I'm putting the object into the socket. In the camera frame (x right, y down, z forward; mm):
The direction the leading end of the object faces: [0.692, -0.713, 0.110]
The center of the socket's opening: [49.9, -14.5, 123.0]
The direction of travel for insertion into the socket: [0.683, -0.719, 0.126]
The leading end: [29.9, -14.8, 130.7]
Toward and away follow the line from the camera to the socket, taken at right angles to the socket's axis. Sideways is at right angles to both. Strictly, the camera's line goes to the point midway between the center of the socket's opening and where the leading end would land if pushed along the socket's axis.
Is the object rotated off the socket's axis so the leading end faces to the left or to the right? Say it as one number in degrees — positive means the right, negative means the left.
1
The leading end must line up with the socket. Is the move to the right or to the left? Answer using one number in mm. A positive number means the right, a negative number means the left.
16
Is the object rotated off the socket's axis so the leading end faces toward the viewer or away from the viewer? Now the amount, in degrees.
toward, 1°
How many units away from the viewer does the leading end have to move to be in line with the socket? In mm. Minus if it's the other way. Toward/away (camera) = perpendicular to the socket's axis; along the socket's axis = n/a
-7
